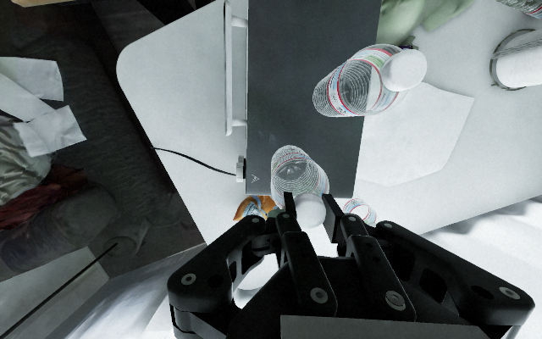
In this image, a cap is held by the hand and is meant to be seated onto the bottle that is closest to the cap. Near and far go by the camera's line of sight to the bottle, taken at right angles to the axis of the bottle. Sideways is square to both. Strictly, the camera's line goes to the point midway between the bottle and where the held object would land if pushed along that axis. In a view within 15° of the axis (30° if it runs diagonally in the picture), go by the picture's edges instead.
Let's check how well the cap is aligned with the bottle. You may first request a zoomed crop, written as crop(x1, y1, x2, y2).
crop(240, 160, 340, 260)
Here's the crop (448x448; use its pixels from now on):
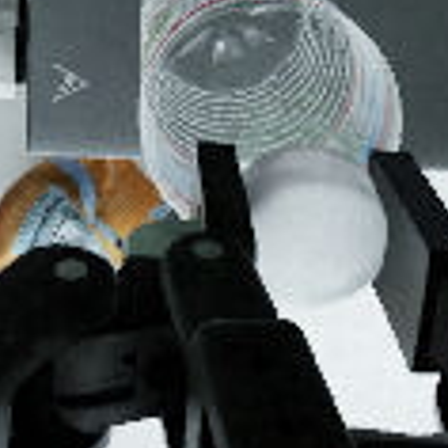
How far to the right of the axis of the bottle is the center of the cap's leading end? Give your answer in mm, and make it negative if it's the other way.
-0.4
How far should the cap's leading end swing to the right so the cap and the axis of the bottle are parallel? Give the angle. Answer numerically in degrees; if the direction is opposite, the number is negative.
-3
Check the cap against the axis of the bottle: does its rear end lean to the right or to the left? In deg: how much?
3 deg left
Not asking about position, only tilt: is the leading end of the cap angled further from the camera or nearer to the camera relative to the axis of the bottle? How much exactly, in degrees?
9 deg nearer
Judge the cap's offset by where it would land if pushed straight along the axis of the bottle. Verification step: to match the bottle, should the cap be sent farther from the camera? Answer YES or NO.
YES
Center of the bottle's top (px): [292, 182]
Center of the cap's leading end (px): [301, 210]
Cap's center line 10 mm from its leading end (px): [310, 244]
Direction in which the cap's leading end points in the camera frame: [0.01, -0.40, 0.92]
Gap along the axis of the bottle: 20.4 mm
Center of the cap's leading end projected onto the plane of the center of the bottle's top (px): [284, 167]
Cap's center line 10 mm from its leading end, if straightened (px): [310, 235]
